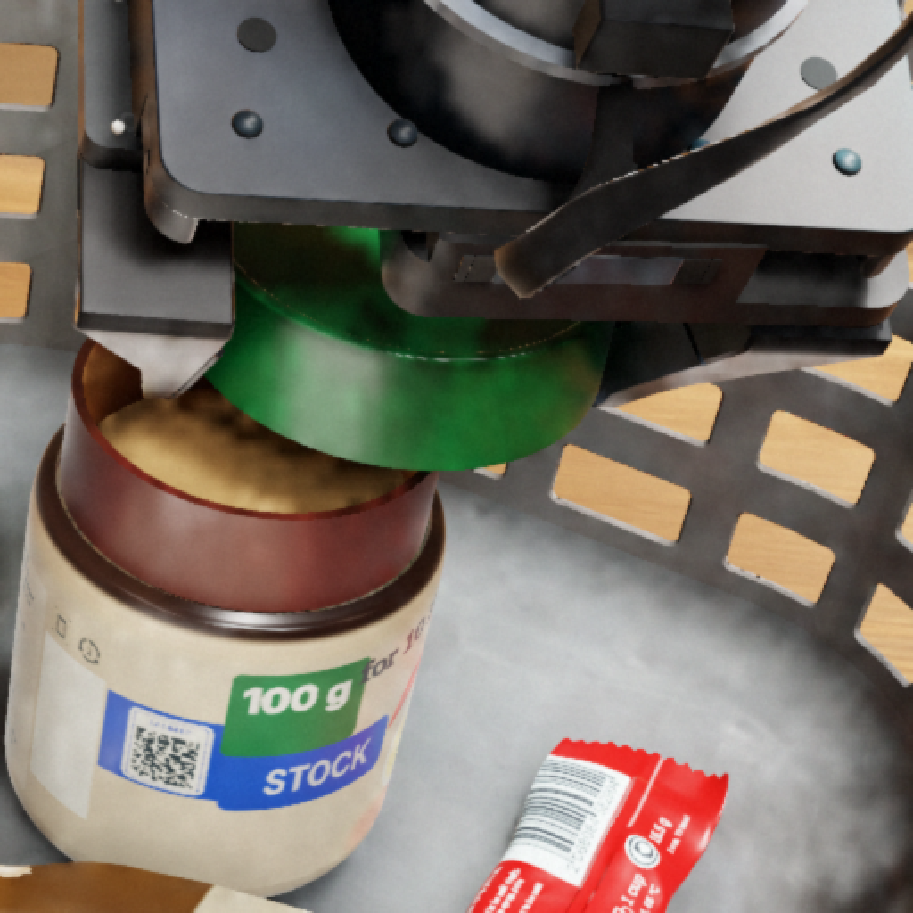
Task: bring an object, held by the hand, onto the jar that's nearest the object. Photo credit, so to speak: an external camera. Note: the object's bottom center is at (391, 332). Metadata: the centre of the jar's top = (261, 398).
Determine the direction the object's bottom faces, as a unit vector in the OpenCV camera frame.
[-0.18, 0.76, 0.62]

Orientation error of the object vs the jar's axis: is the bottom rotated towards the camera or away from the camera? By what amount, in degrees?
1° away

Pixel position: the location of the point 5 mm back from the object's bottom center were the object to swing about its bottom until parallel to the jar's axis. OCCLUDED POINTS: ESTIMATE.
(396, 306)

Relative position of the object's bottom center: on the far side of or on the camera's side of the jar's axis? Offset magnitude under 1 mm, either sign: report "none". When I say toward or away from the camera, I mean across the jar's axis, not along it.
Far side

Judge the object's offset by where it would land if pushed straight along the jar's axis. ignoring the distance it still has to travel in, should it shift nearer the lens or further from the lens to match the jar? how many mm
nearer the lens, 9.3 mm

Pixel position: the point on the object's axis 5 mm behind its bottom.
(396, 307)

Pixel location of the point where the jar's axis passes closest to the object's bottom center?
(271, 344)

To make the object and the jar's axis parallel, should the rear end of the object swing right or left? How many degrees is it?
0°

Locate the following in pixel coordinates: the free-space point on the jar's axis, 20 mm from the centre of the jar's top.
(280, 293)

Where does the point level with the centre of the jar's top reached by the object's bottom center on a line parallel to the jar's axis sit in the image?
(380, 385)
